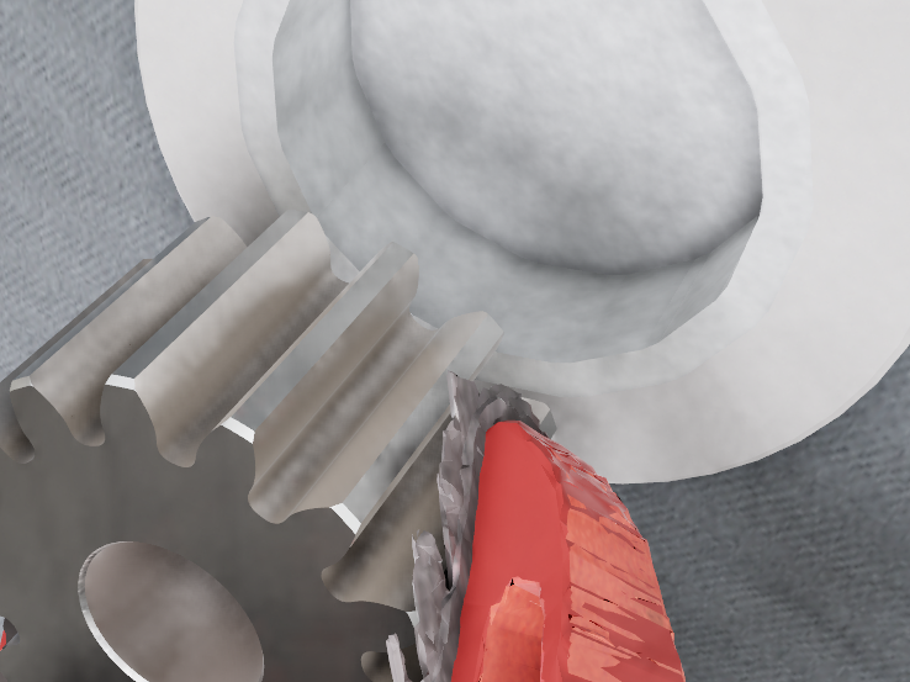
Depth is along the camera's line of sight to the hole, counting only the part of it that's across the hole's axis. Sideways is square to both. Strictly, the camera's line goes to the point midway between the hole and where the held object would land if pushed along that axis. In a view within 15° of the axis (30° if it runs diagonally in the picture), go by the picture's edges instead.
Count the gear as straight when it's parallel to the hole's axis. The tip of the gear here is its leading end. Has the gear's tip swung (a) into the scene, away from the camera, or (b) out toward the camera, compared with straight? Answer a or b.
a
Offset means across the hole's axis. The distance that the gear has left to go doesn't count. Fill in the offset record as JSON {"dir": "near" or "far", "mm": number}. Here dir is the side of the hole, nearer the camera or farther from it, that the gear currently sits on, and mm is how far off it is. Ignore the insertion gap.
{"dir": "far", "mm": 18}
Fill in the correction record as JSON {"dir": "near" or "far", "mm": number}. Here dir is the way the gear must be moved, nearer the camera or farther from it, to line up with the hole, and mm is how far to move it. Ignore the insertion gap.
{"dir": "near", "mm": 18}
